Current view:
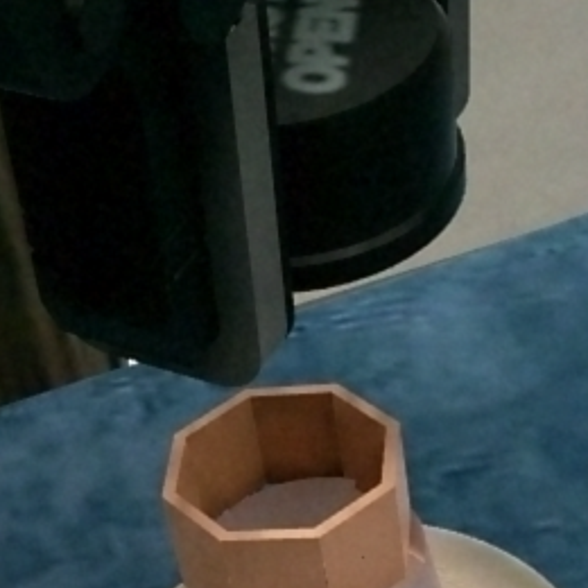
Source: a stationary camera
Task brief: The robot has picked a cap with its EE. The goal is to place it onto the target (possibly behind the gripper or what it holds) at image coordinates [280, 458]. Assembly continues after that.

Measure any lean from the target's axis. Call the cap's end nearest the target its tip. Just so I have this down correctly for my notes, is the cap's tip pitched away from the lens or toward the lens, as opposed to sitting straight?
Away

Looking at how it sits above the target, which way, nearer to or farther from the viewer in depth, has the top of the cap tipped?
Toward the viewer

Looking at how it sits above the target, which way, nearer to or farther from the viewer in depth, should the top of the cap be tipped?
Away from the viewer

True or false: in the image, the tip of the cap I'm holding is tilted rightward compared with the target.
False

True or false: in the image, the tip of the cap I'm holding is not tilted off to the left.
False

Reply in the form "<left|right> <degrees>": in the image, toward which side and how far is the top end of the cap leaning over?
right 3

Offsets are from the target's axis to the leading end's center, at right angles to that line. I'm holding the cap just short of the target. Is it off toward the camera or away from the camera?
It's off toward the camera.

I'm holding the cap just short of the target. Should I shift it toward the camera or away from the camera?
I should shift it away from the camera.

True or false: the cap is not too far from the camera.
True

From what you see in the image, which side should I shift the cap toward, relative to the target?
The left

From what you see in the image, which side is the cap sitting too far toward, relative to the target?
The right

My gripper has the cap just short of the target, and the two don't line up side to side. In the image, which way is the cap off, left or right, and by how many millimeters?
Right, 6.0 mm
